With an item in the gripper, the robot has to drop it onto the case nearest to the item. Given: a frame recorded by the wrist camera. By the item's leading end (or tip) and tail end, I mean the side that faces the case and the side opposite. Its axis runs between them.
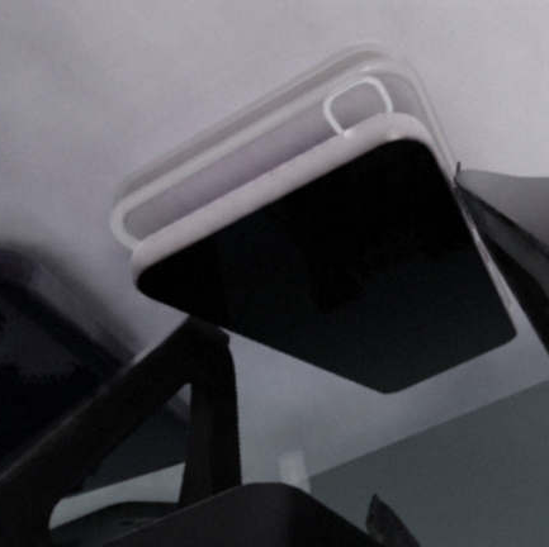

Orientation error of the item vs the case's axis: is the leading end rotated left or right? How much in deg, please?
1° right
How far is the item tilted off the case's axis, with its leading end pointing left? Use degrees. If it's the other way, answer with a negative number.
-1
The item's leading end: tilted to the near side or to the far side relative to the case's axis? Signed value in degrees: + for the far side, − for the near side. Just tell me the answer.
-1
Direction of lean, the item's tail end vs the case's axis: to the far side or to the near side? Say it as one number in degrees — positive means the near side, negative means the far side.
-1
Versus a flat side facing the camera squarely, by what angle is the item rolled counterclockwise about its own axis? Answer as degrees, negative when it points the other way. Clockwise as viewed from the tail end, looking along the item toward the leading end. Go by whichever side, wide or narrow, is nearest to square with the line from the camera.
+14
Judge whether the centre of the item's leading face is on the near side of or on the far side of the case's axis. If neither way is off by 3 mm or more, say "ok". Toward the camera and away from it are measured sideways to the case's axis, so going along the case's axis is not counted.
far side
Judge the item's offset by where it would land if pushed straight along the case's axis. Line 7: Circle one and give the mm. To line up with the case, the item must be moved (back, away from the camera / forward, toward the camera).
Forward, toward the camera, 4 mm
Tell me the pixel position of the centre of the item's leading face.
(389, 299)
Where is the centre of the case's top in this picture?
(388, 286)
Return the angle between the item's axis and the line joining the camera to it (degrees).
62
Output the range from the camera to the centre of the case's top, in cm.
15.1 cm
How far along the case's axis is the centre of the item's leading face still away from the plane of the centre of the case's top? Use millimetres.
3 mm
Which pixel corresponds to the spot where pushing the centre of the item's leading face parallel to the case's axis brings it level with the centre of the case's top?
(387, 292)
